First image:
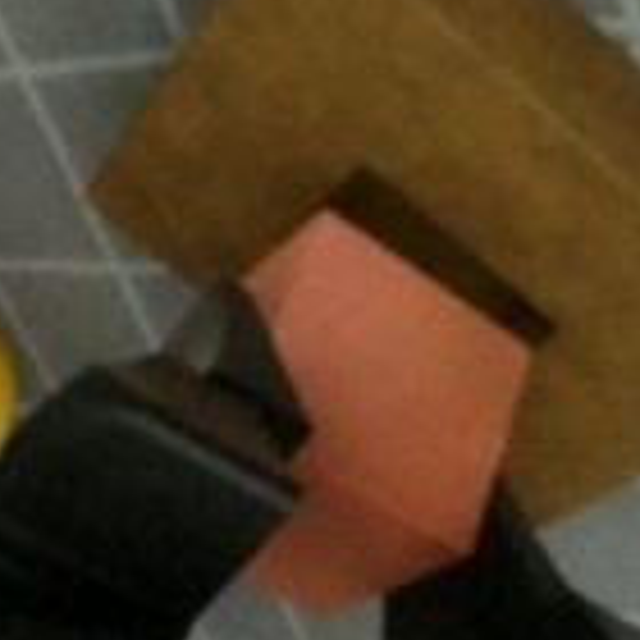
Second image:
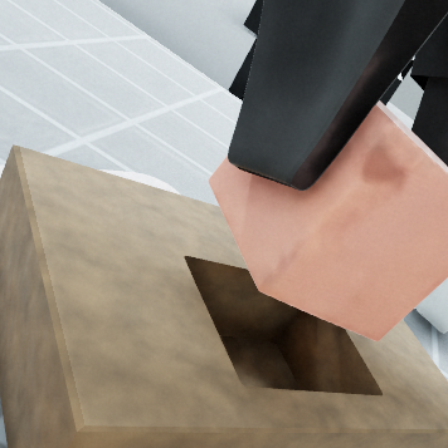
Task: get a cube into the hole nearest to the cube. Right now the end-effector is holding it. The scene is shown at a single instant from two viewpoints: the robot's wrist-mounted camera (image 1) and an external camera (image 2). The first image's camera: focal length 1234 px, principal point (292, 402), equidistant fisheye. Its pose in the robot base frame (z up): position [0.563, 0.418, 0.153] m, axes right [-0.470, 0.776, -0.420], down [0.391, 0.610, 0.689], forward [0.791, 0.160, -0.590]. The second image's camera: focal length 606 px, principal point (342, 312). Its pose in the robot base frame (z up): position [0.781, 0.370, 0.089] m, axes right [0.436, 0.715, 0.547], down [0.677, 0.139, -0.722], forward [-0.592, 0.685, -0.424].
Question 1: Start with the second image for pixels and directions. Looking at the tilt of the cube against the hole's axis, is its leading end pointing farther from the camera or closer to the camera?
closer

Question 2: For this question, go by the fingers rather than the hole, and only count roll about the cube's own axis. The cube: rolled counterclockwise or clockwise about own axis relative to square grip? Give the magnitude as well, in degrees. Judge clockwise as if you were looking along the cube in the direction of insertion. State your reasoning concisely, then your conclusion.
Across its leading end, its midline runs from (228, 230) to (348, 292)
Square in the fingers, that would run from (228, 231) to (347, 291)
So it's rolled about 1° clockwise
Answer: 1 degree clockwise

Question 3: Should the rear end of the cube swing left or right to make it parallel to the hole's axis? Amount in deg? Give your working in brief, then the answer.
Leading end at (294, 264)
30 mm back along its center line: (395, 156)
If it were straight, that would be at (376, 143)
The difference has a component of 22.1 px right
At about 5.28 px/mm, that's 22.1 / 5.28 = 4.2 mm
Its rear end leans asin(4.2 / 30) = 8° that way, so its leading end points left
Answer: 8 degrees left

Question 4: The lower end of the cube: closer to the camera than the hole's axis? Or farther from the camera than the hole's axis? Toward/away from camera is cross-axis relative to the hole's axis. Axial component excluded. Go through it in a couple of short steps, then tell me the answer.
The second image: leading end at (294, 264), hole at (286, 326)
The first image: leading end at (360, 330), hole at (395, 305)
Let g be the gap along the axis, d the offset away from the second image's camera, and s the offset to the right in the second image
s ≈ -6.1 mm
In the second image it looks 11.5 mm out along the axis: 0.87 g + 0.49 d + 0.01 s = 11.5
In the first image it looks -2.5 mm across the axis (right is positive): 0.84 d + 0.54 s = -2.5
Solving: g = 12.8 mm, d = 0.9 mm
Answer: farther

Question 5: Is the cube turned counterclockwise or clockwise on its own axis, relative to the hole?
clockwise
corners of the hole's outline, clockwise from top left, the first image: (361, 160), (563, 330), (422, 427), (243, 284)
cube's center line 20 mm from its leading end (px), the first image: (322, 442)
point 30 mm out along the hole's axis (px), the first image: (315, 443)
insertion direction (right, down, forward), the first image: [0.42, -0.69, 0.59]
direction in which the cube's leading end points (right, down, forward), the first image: [0.29, -0.79, 0.54]
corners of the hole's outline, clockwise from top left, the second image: (182, 254), (317, 284), (387, 396), (242, 386)
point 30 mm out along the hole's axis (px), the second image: (364, 217)
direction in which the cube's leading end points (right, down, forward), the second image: [-0.67, 0.67, 0.31]
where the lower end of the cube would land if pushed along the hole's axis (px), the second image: (264, 308)
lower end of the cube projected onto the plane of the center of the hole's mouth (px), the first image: (393, 275)

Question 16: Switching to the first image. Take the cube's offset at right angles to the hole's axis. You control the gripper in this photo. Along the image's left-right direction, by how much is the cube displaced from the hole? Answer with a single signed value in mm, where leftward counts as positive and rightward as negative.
+2.5 mm

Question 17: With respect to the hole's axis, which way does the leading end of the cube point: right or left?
left

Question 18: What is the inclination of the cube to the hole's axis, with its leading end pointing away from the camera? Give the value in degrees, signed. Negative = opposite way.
-3

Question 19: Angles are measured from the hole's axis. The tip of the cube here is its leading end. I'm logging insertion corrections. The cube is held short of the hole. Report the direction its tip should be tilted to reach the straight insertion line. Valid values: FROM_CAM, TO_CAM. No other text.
FROM_CAM
